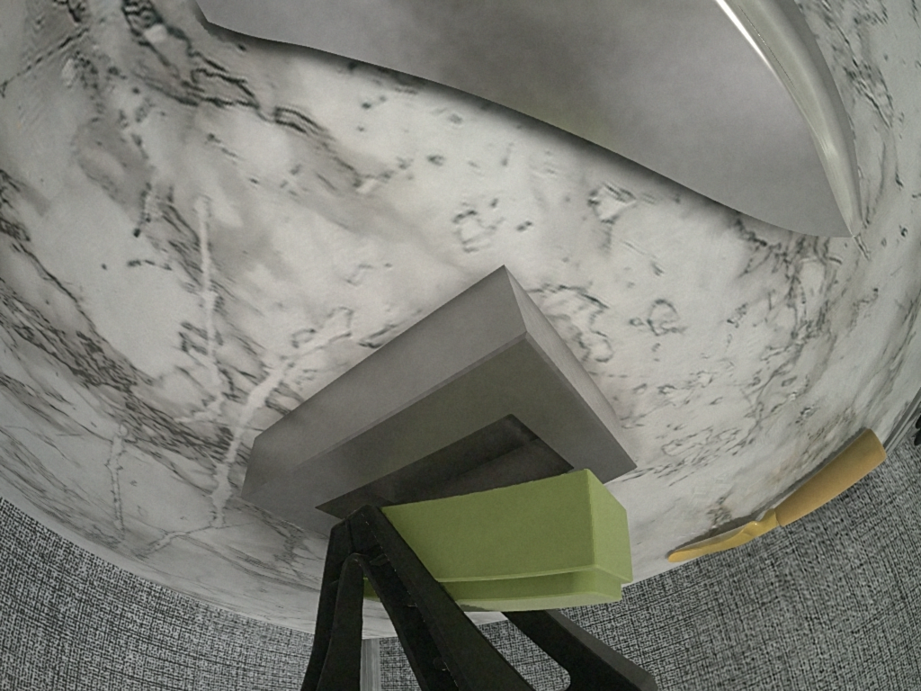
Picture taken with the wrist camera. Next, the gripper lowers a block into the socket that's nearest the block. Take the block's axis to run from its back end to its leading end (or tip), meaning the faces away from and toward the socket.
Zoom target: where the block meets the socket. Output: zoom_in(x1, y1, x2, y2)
zoom_in(210, 131, 770, 691)
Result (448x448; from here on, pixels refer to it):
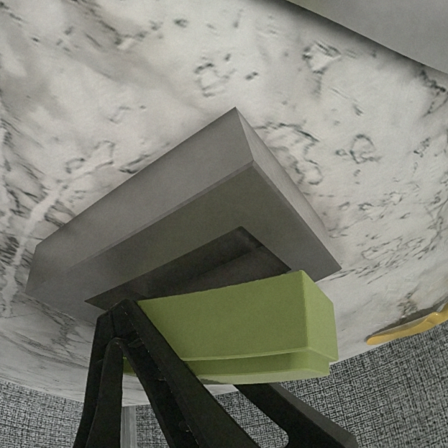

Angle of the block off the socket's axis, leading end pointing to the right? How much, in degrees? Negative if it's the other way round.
+9

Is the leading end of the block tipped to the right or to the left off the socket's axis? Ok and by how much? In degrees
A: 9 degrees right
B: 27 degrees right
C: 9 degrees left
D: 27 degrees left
A

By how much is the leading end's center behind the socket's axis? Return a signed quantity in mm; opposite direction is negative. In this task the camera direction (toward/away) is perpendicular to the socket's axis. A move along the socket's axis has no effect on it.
-1

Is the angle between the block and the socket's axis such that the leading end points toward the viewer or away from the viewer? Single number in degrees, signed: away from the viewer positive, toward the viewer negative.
-6

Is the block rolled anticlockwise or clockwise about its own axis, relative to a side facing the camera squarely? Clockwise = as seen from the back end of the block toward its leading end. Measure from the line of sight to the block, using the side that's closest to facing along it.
anticlockwise

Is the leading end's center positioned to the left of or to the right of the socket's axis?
right

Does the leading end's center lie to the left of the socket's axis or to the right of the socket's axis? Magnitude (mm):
11 mm right

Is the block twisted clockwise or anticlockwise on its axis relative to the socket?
clockwise
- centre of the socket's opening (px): (183, 290)
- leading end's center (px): (221, 307)
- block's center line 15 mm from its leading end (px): (219, 354)
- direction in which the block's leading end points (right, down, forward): [0.06, -0.75, 0.66]
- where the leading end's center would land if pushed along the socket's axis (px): (218, 285)
